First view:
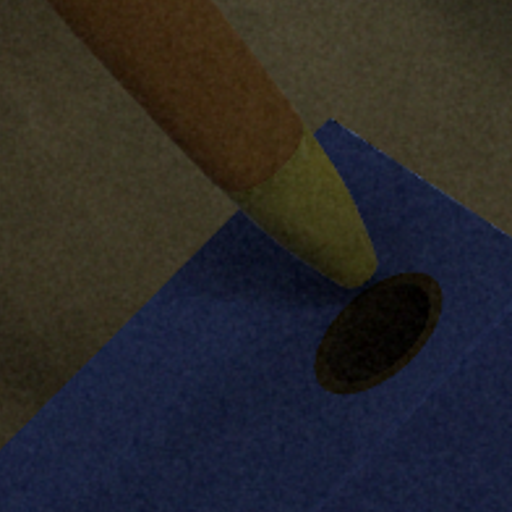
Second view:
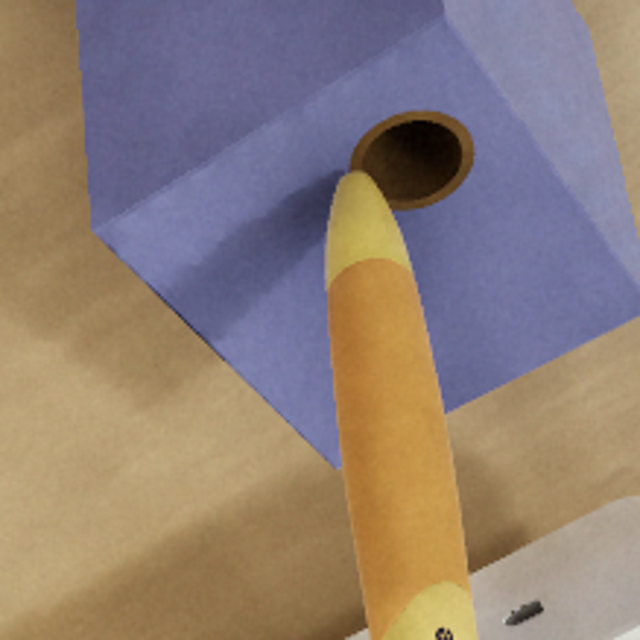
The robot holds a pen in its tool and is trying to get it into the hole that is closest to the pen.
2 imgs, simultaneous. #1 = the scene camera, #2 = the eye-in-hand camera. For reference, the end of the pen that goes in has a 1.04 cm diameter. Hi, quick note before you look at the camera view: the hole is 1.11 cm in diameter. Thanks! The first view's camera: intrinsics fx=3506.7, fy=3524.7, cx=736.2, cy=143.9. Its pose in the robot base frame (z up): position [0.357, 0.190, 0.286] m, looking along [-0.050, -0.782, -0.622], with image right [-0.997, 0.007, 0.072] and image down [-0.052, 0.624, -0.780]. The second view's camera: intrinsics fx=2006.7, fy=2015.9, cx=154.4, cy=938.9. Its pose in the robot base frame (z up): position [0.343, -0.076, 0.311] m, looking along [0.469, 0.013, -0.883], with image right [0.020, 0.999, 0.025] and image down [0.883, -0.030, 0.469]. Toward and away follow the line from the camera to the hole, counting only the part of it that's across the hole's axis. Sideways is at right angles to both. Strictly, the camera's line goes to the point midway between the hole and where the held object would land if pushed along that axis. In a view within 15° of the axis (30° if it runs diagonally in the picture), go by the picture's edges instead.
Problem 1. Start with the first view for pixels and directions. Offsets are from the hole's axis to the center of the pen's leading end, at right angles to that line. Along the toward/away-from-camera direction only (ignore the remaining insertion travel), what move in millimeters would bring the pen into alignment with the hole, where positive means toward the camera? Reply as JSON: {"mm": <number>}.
{"mm": 6}
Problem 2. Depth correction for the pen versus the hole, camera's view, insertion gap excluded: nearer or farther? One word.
nearer
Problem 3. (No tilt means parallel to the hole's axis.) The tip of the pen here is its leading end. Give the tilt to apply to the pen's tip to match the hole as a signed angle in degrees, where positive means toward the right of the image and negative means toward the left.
+1.9°
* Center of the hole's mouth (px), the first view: [378, 332]
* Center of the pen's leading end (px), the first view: [360, 272]
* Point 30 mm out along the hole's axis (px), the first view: [173, 110]
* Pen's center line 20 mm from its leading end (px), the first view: [234, 122]
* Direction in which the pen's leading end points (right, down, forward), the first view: [0.49, 0.67, 0.57]
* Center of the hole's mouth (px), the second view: [411, 161]
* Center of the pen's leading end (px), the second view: [354, 185]
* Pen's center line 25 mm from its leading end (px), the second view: [379, 354]
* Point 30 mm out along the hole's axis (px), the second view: [447, 371]
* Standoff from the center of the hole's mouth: 2 mm
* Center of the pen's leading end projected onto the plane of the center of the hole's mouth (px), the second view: [352, 171]
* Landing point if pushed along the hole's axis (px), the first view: [373, 287]
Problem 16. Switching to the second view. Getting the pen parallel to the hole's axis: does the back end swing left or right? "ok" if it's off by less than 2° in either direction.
ok
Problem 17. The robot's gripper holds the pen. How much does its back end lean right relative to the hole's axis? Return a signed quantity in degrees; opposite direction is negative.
-0.1
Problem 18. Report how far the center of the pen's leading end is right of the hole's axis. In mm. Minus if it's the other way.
-6
